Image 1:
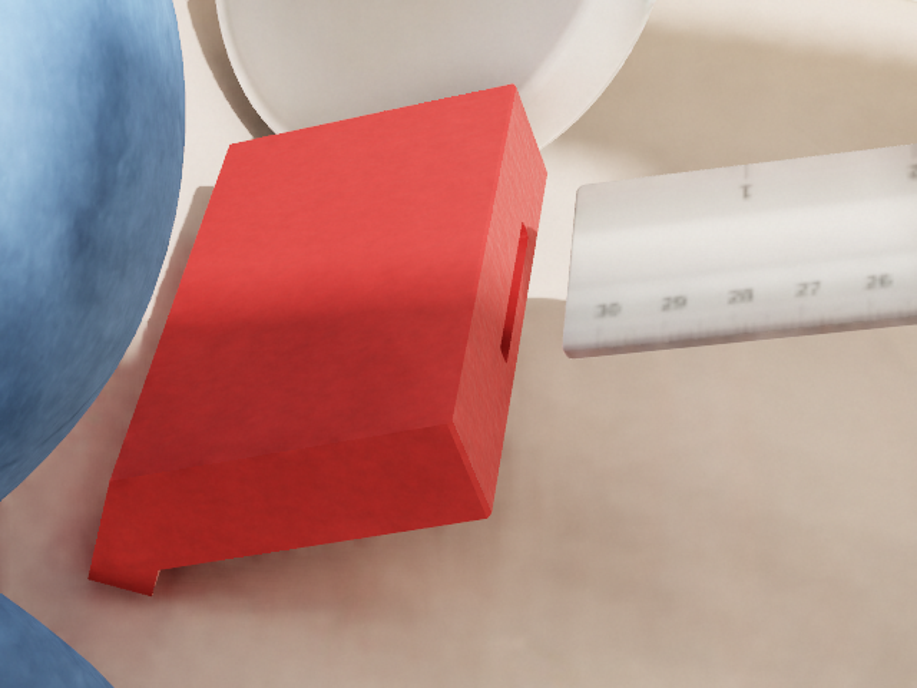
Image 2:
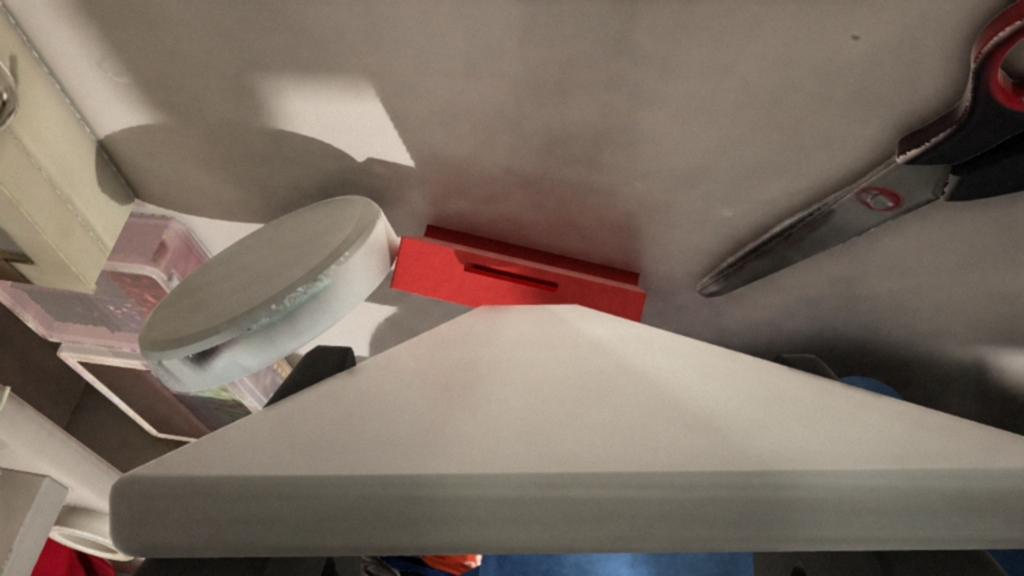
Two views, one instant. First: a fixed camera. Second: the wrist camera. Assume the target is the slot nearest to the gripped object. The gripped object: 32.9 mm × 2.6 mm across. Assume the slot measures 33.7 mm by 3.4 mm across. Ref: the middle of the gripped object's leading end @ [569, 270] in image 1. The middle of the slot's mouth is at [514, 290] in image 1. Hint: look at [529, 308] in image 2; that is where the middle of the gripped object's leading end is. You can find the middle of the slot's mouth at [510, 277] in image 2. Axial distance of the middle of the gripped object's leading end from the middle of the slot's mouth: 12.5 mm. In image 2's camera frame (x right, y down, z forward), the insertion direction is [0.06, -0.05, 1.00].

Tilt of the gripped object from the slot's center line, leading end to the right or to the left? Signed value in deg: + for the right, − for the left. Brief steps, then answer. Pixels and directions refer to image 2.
Leading end at [529, 308]
50 mm back along its center line: [531, 312]
If it were straight, that would be at [522, 320]
The difference has a component of 9.0 px to the right
At about 3.47 px/mm, that's 9.0 / 3.47 = 2.6 mm
Its rear end leans asin(2.6 / 50) = 3° that way, so its leading end points to the left
=> -3

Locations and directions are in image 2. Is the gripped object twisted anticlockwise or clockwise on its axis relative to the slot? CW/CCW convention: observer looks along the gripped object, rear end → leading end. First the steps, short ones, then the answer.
Across its leading end, its midline runs from [480, 309] to [578, 308]
Matched to the slot, that would run from [481, 297] to [577, 319]
So it's rolled about 14° anticlockwise
=> anticlockwise

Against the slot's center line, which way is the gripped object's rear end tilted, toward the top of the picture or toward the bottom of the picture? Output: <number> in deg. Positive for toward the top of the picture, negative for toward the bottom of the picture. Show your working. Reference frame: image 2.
Leading end at [529, 308]
50 mm back along its center line: [531, 312]
If it were straight, that would be at [522, 320]
The difference has a component of 8.6 px toward the top of the picture
At about 3.47 px/mm, that's 8.6 / 3.47 = 2.5 mm
Its rear end leans asin(2.5 / 50) = 3° that way, so its leading end points toward the bottom of the picture
=> 3

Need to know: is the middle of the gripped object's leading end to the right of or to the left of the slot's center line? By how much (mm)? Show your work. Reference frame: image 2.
Leading end at [529, 308], slot at [510, 277]
Gap along the axis ≈ 12.5 mm
Pushed straight in, it lands at [531, 306]
Its miss has a component of 20.3 px to the right
Scale that way ≈ 2.86 px/mm
Offset = 20.3 / 2.86 = 7.1 mm
=> right, 7.1 mm

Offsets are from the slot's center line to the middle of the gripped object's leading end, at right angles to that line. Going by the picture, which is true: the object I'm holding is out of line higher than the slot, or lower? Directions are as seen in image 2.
lower

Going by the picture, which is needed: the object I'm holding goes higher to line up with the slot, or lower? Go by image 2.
higher
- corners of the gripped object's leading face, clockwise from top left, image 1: [574, 183], [578, 194], [564, 362], [560, 351]
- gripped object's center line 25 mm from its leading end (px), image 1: [731, 252]
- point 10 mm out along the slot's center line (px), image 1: [574, 279]
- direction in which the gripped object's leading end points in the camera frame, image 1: [-0.95, 0.10, 0.29]
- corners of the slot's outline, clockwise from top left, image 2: [464, 261], [558, 283], [556, 292], [462, 270]
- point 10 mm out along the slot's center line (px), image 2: [508, 278]
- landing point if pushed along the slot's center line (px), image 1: [492, 285]

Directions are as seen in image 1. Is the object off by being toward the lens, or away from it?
Toward the lens, 12.3 mm.

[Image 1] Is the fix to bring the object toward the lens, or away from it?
Away from the lens, 12.3 mm.
